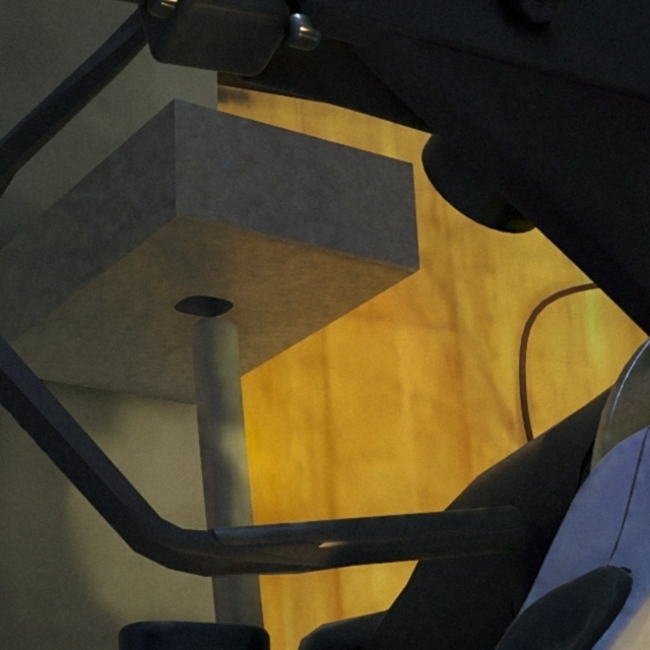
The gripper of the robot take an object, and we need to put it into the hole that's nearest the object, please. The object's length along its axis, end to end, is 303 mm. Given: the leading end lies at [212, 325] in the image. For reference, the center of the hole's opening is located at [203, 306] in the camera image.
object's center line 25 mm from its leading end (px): [220, 416]
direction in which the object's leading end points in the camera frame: [-0.10, -0.87, 0.48]
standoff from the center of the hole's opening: 0.0054 m
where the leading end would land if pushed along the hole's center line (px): [212, 304]
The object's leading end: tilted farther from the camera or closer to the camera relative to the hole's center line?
farther
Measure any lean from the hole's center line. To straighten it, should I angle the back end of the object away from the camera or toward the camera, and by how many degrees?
Away from the camera, 7 degrees
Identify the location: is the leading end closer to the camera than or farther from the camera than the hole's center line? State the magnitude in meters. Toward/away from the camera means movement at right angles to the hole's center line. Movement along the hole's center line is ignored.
0.0010 m closer
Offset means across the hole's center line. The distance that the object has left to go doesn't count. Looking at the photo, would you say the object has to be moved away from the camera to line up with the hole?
Yes
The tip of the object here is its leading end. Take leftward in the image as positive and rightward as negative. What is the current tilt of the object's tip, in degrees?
3°
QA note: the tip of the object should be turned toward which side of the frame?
Right
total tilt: 8°
